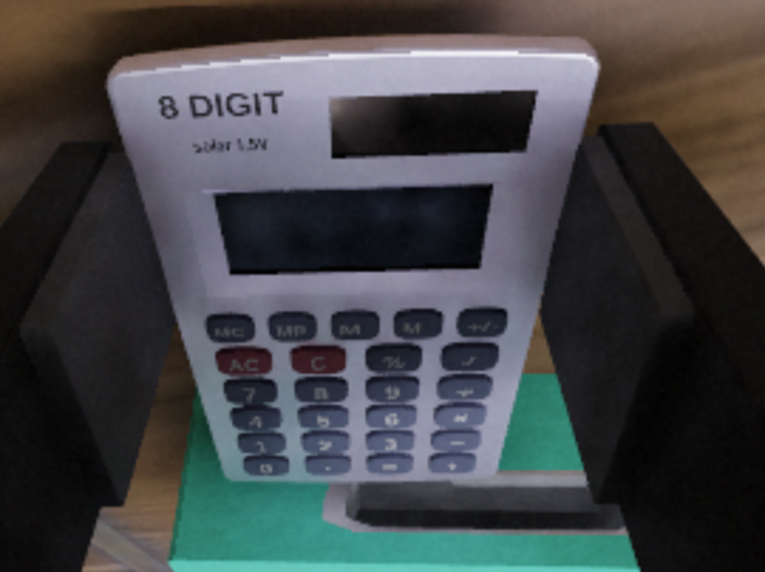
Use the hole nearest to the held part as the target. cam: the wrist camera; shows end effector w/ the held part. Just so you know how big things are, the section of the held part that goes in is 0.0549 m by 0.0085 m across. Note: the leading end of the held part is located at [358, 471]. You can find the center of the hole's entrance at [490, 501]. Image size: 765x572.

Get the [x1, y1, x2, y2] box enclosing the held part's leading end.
[236, 458, 486, 484]
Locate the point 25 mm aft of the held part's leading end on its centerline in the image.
[357, 395]
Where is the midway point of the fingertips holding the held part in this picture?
[353, 238]
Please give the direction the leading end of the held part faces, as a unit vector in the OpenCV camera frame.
[0.05, 0.59, 0.81]
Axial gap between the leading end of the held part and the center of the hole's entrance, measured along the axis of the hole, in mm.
2.0 mm
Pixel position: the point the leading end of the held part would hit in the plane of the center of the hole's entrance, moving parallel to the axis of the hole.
[359, 475]
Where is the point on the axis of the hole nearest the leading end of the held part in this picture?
[492, 496]
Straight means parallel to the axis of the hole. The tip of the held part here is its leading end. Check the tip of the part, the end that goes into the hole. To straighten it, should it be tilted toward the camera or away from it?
Away from it
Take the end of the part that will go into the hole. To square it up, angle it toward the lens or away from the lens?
Away from the lens
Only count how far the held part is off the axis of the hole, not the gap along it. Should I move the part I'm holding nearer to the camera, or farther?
I should move it nearer.
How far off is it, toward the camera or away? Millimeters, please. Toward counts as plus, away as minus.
-1.9 mm
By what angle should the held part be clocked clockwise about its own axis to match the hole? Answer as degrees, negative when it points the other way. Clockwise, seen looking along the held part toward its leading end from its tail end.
1.6
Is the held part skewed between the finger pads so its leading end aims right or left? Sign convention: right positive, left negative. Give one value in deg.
-0.1
